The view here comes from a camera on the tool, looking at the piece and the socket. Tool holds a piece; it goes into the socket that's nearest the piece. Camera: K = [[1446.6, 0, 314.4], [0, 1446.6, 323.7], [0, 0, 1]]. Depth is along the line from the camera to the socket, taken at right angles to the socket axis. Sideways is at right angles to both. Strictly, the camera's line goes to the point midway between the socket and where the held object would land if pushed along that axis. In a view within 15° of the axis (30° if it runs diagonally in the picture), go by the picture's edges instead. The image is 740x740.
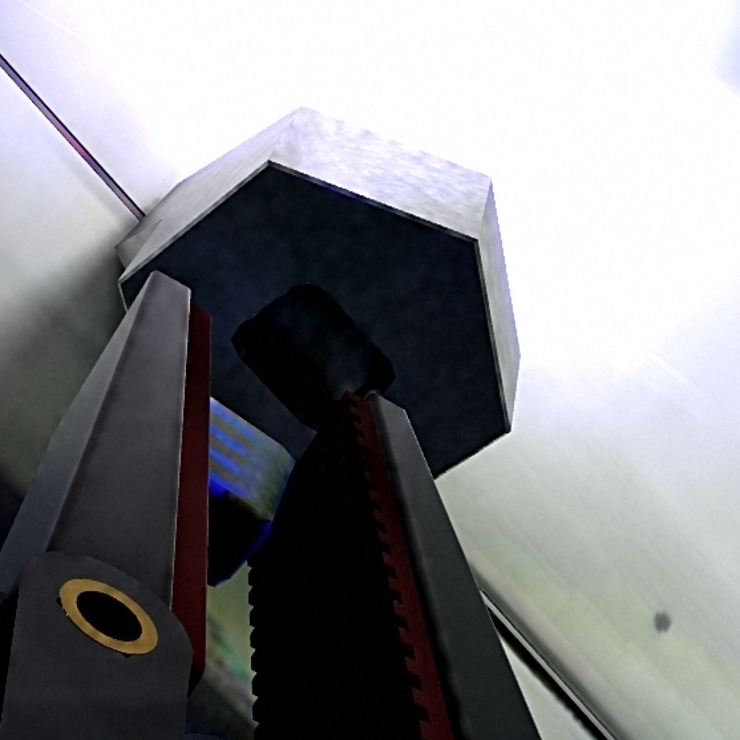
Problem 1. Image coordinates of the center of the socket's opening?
[312, 358]
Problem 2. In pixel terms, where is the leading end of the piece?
[214, 451]
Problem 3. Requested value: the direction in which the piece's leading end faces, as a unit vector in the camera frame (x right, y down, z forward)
[0.20, -0.46, 0.86]
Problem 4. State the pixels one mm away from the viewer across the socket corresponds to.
6.0
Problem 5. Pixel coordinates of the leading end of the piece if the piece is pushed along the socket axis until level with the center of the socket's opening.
[290, 288]
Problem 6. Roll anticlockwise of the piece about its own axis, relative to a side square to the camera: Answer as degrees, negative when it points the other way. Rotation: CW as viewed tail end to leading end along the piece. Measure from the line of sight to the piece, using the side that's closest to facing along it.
-11
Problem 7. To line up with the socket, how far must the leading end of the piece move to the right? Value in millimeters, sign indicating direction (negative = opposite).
6.9
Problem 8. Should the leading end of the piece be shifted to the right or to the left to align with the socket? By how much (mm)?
6.9 mm right
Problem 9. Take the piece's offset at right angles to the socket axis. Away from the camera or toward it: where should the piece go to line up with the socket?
Away from it
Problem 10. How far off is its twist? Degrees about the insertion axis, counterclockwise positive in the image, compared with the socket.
+14
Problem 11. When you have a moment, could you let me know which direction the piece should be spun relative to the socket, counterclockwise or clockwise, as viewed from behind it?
Clockwise
